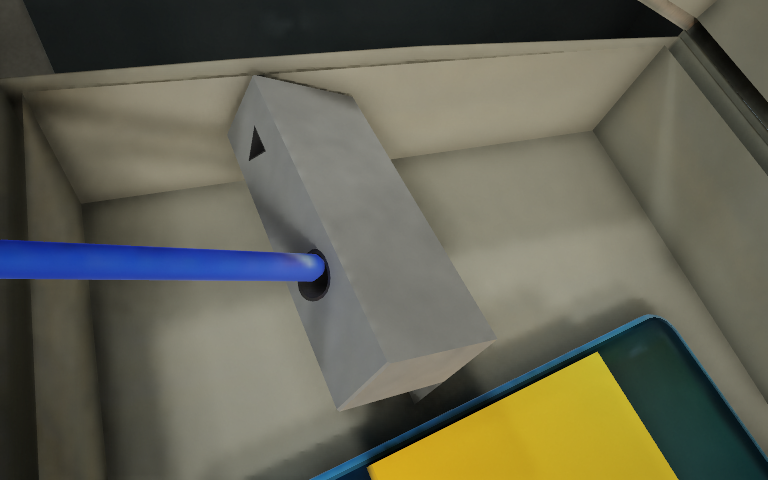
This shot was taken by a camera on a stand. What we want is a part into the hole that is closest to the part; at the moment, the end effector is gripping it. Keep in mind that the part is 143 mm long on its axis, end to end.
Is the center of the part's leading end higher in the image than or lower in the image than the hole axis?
higher

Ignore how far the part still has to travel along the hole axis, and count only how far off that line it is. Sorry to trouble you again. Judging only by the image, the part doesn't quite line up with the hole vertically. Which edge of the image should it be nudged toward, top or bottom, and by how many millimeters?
Bottom, 2.0 mm

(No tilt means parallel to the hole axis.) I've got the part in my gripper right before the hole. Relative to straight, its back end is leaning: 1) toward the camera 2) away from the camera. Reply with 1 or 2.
2

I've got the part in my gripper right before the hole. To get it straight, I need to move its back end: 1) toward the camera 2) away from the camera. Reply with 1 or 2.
1

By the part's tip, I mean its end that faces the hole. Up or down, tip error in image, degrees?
Down 4°

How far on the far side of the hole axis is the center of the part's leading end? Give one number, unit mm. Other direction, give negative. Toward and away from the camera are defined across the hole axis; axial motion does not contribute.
-3.7

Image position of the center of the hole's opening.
(313, 277)

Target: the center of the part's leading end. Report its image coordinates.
(320, 268)

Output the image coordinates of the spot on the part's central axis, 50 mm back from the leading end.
(66, 262)

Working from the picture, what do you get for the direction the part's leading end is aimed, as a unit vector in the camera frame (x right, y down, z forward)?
[0.80, 0.06, 0.60]

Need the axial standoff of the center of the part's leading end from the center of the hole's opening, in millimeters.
0.1 mm
